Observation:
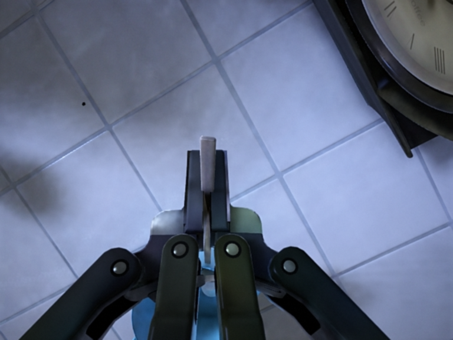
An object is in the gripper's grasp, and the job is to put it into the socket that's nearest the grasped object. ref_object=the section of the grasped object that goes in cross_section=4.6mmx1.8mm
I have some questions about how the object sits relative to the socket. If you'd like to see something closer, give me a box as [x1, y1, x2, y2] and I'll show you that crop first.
[150, 210, 250, 310]
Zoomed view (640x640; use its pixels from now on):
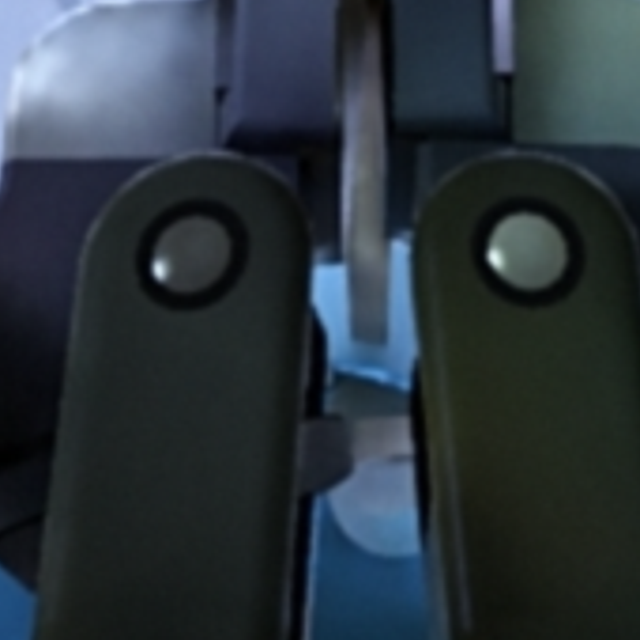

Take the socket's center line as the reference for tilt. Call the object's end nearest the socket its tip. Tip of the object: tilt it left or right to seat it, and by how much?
Right by 4.2°

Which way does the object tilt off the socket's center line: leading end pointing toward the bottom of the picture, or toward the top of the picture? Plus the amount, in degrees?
Up, 4.9 degrees

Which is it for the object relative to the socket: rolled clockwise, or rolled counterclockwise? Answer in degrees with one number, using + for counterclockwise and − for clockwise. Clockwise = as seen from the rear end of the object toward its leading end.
-8.8

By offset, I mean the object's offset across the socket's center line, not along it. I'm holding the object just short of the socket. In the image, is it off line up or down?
up

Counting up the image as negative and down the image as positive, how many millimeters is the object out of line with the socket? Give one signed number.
-6.2 mm
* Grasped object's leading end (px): (368, 340)
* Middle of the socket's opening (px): (386, 438)
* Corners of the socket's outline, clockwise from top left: (354, 418), (417, 415), (419, 459), (354, 462)
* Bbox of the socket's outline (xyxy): [354, 415, 419, 462]
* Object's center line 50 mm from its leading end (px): (369, 237)
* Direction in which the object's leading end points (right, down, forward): [-0.05, 0.46, 0.89]

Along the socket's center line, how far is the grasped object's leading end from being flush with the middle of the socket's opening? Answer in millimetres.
Hard to tell from nearly end-on: about 14 to 43 mm. A side view would settle it.
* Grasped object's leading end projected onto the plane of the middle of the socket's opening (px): (380, 388)
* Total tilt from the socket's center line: 6.5 degrees
